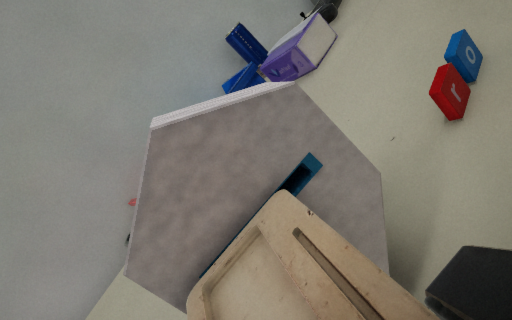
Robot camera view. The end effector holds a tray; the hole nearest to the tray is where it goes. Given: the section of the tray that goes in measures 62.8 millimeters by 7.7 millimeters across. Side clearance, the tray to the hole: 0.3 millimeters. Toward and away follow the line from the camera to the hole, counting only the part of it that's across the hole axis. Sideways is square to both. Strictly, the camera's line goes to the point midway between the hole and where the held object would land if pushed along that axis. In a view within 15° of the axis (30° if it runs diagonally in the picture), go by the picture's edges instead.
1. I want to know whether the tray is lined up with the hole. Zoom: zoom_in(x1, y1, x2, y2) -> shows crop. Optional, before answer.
zoom_in(80, 50, 350, 320)
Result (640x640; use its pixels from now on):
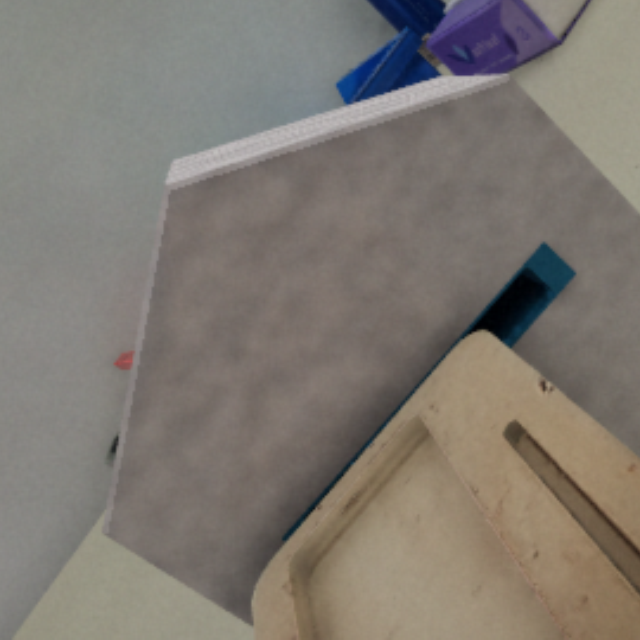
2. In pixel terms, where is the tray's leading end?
(378, 463)
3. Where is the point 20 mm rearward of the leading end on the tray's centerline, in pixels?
(403, 518)
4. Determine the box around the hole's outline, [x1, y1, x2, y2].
[303, 265, 555, 541]
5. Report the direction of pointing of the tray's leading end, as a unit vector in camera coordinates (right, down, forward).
[-0.24, -0.19, 0.95]
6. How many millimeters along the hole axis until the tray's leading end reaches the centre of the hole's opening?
5 mm
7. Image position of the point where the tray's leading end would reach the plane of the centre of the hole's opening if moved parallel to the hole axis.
(372, 451)
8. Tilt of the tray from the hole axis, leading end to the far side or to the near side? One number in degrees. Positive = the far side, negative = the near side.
1
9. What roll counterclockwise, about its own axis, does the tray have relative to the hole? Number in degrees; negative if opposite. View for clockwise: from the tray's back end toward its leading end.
1
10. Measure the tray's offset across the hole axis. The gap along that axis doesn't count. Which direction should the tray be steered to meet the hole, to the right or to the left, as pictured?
It should be steered to the right.
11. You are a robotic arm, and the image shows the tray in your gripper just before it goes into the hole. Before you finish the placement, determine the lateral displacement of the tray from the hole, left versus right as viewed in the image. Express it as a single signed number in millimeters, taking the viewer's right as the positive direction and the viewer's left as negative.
-14 mm
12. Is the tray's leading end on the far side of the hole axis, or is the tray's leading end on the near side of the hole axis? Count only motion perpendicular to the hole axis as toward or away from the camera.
far side
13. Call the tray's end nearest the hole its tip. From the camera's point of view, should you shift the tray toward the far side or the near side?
The near side
